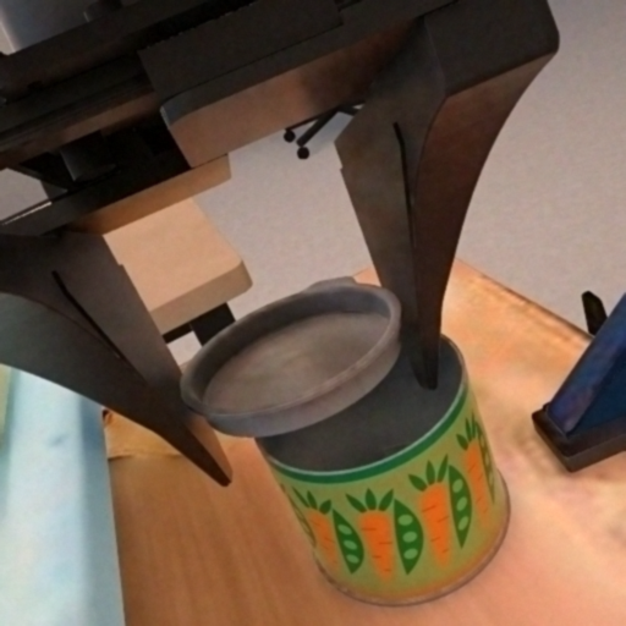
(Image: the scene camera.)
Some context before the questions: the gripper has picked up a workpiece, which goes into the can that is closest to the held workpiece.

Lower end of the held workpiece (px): (300, 369)
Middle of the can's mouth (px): (354, 389)
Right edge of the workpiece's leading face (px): (397, 328)
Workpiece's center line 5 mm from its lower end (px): (294, 355)
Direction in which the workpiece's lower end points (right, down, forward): [0.35, 0.85, 0.39]
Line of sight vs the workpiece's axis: 63°
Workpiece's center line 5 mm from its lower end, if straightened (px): (294, 355)
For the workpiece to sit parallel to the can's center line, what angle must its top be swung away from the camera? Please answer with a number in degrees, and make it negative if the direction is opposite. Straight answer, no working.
-6
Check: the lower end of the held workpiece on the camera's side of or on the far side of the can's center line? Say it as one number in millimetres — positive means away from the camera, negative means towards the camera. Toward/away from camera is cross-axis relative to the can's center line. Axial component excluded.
4
